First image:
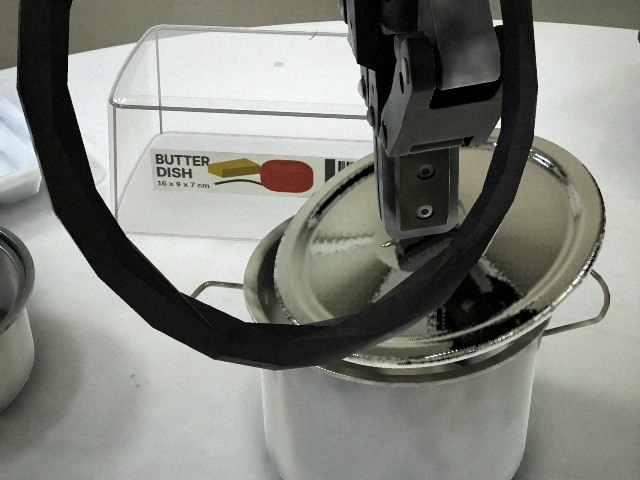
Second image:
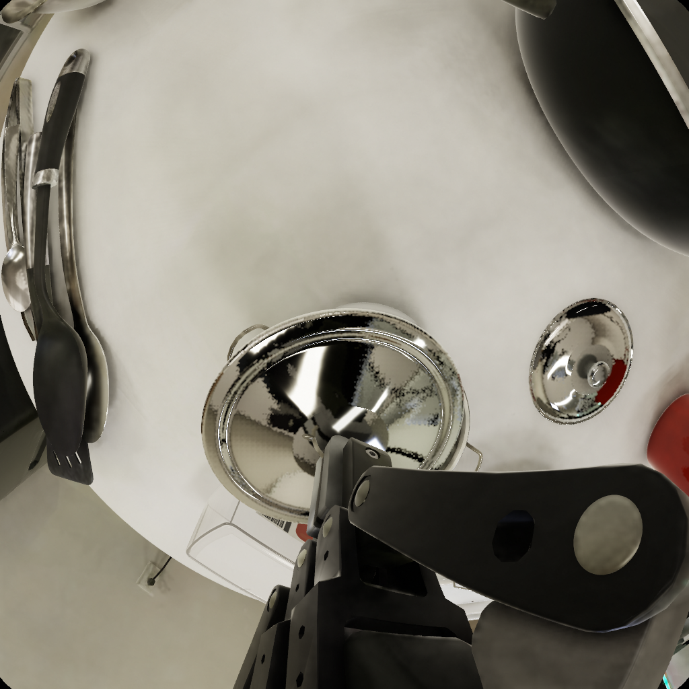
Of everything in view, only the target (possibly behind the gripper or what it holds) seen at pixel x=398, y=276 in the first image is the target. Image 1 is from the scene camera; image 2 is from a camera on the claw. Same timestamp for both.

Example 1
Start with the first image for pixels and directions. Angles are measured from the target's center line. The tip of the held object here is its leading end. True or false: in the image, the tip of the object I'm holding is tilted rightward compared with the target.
True
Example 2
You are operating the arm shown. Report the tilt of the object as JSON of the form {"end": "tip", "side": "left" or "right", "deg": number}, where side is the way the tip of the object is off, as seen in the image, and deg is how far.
{"end": "tip", "side": "right", "deg": 16}
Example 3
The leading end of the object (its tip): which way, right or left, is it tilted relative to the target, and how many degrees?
Right, 16°
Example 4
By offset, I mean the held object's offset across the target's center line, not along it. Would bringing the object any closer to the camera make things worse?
Yes
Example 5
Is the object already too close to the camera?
Yes
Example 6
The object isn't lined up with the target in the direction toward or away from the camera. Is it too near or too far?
Too near
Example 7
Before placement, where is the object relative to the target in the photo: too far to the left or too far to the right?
It's too far to the right.
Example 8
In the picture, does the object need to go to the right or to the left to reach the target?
It needs to go to the left.
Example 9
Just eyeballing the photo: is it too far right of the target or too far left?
It's too far right.
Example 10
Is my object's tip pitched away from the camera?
Yes.
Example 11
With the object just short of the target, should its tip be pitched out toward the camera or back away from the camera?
Out toward the camera
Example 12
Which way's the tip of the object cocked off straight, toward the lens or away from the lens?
Away
